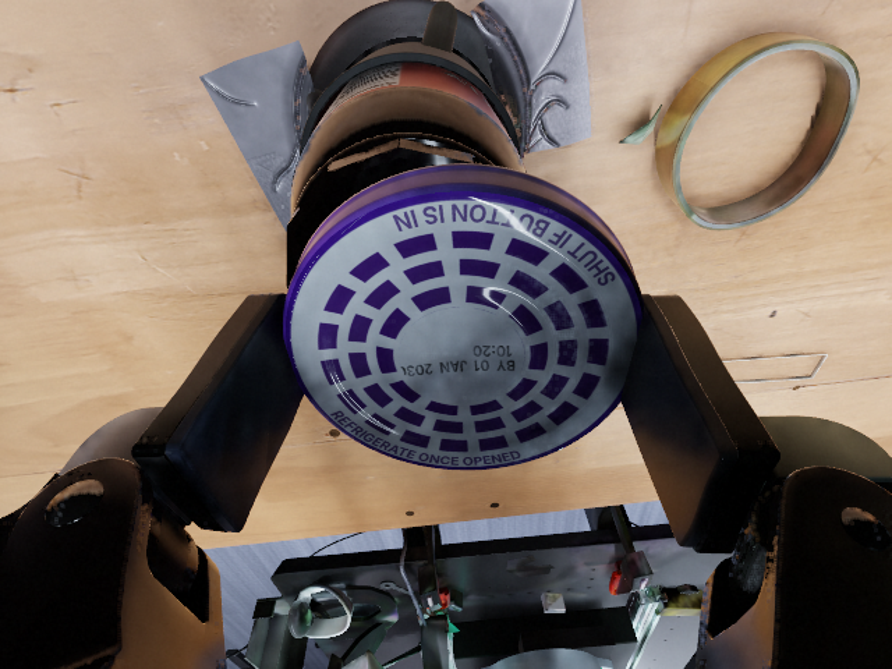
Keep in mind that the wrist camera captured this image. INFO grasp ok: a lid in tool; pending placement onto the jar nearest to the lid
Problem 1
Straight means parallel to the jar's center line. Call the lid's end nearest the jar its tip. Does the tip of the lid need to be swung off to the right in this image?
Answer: No.
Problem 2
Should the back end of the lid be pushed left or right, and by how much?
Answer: Right, 5°
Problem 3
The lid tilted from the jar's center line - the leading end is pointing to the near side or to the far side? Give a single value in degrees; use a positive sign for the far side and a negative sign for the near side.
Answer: 1
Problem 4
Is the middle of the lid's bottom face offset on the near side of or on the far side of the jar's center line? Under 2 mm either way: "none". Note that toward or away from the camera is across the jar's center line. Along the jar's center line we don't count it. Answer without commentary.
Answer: none
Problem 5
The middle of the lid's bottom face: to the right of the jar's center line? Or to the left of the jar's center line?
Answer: Right
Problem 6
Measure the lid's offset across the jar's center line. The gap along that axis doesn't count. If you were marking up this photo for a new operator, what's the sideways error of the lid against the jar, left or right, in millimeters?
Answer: Right, 10.1 mm
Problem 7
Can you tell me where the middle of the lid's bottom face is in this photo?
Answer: [461, 336]
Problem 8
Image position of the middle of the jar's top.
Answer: [412, 278]
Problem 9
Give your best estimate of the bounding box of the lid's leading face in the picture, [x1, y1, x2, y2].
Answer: [293, 163, 637, 444]
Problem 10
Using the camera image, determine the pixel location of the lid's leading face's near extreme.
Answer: [460, 162]
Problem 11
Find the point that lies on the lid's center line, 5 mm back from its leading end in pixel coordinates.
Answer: [461, 352]
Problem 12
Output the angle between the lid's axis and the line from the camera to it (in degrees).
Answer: 37
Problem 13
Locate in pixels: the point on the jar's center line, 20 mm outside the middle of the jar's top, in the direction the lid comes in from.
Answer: [411, 328]
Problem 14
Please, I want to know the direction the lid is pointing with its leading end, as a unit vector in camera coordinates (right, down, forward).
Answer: [0.04, -0.60, 0.80]
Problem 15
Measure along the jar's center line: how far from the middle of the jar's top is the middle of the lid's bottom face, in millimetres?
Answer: 23.8 mm
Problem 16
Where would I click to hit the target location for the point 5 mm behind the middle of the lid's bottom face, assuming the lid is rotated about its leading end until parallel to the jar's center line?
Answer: [463, 352]
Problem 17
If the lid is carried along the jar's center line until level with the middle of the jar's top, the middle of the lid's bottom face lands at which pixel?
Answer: [454, 275]
